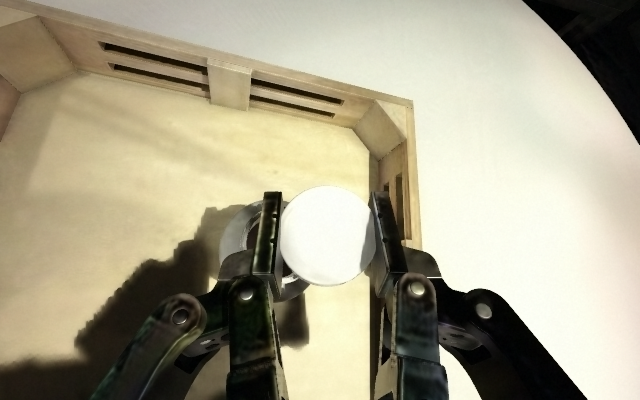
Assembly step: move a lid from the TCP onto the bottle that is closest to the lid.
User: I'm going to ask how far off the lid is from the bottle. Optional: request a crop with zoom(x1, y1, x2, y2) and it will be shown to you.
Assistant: zoom(180, 110, 430, 360)
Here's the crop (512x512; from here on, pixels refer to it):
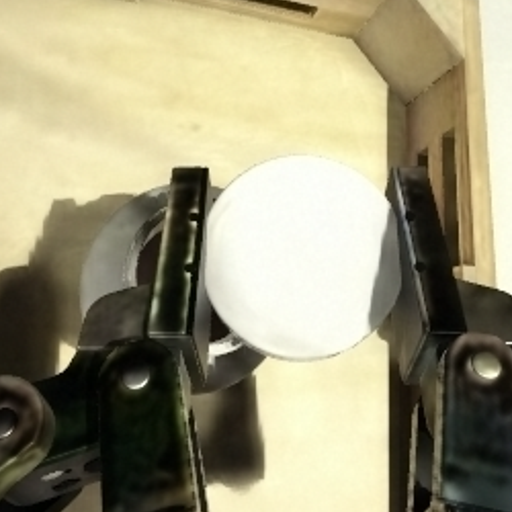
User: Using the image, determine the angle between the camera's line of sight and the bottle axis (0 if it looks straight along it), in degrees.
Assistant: 12°
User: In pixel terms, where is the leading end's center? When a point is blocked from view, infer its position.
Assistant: [300, 261]
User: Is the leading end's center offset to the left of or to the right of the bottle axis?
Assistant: Right
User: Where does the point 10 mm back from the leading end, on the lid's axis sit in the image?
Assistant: [302, 251]
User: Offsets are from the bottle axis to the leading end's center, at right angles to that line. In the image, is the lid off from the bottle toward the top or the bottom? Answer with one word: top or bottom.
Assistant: top
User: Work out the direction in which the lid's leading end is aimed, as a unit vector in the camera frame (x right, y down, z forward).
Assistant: [-0.02, 0.32, 0.95]
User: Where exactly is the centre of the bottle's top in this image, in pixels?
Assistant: [209, 272]
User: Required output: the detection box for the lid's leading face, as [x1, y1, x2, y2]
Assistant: [203, 171, 395, 361]
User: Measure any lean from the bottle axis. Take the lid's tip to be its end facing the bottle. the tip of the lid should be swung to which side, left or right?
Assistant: left
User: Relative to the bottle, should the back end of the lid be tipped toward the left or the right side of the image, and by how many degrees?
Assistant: Toward the right side, 16 degrees
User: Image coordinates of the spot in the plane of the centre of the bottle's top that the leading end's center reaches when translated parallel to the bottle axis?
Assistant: [281, 270]
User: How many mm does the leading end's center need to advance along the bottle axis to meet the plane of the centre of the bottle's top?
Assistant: Can't tell exactly from nearly end-on: about 4 to 18 mm. A look from the side would settle it.
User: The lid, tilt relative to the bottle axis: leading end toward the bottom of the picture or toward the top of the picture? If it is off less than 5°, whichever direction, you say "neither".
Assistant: neither
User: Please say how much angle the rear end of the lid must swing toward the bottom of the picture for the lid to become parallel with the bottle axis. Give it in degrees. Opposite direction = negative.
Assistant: 2
